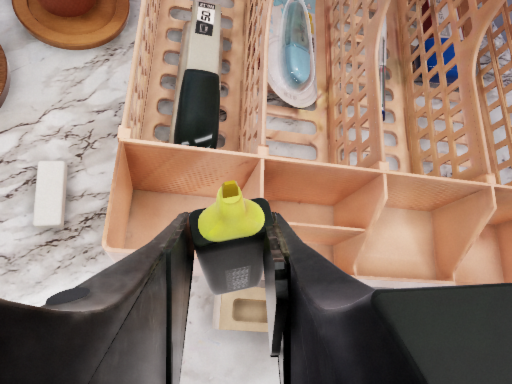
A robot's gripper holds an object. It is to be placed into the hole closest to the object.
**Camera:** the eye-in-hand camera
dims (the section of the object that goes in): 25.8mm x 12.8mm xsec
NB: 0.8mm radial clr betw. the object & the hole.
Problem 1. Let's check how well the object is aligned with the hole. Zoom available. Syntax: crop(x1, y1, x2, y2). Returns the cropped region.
crop(130, 154, 360, 384)
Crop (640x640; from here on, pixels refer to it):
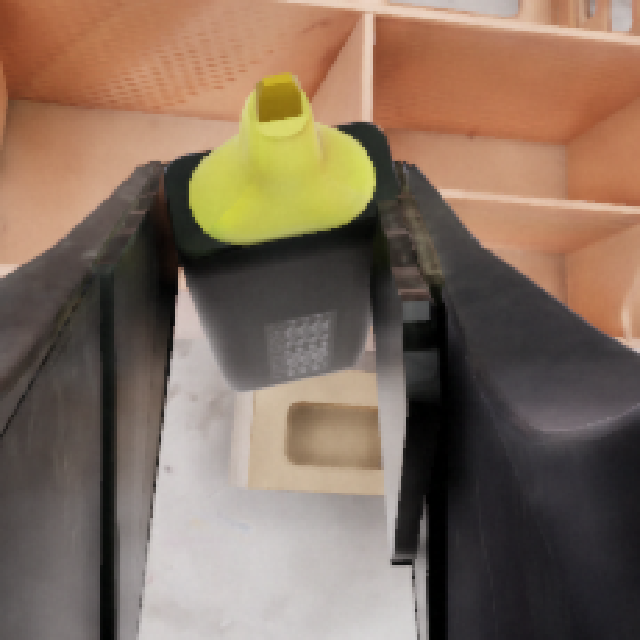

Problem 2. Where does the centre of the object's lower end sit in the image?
(290, 350)

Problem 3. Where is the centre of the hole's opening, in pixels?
(342, 435)

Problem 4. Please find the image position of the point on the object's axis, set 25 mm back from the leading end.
(288, 308)

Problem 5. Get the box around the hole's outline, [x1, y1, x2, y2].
[282, 400, 399, 471]

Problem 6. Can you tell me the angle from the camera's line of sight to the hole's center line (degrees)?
13 degrees

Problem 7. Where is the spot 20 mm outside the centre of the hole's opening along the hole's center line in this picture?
(362, 433)

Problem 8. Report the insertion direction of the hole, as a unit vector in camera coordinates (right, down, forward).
[-0.23, 0.30, 0.93]

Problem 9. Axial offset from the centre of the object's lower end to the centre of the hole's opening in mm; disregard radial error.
Hard to tell when looking along the axis: probably 60 to 88 mm. A look from the side would settle it.

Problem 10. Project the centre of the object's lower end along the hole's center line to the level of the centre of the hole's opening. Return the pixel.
(240, 377)

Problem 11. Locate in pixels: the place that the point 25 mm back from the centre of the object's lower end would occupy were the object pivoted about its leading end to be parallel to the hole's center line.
(317, 335)

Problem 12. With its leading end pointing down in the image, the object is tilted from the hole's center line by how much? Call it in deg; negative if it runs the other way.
10

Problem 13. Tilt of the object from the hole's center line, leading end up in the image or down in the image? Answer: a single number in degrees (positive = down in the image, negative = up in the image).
10

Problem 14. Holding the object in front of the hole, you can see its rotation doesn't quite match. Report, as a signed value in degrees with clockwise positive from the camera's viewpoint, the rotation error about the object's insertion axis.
-15 degrees

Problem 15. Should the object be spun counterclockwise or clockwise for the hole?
Clockwise

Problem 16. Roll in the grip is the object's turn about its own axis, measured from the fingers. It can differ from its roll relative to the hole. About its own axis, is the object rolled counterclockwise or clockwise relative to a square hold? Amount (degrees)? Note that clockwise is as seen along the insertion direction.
counterclockwise, 12 degrees

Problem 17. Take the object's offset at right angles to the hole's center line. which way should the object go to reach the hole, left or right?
right

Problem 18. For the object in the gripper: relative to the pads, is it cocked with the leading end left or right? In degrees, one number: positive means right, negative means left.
-3

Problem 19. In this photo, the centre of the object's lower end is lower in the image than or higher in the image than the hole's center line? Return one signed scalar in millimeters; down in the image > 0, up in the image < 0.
-13

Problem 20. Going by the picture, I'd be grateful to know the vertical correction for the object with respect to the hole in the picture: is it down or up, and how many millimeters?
Down, 13 mm

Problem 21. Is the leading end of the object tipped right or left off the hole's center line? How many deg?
right, 11 degrees

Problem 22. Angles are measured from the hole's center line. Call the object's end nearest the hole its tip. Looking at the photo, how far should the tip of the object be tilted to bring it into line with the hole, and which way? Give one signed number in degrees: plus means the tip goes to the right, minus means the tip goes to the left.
-11°

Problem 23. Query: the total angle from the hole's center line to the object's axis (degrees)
15 degrees

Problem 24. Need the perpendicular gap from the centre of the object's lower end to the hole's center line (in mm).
28 mm
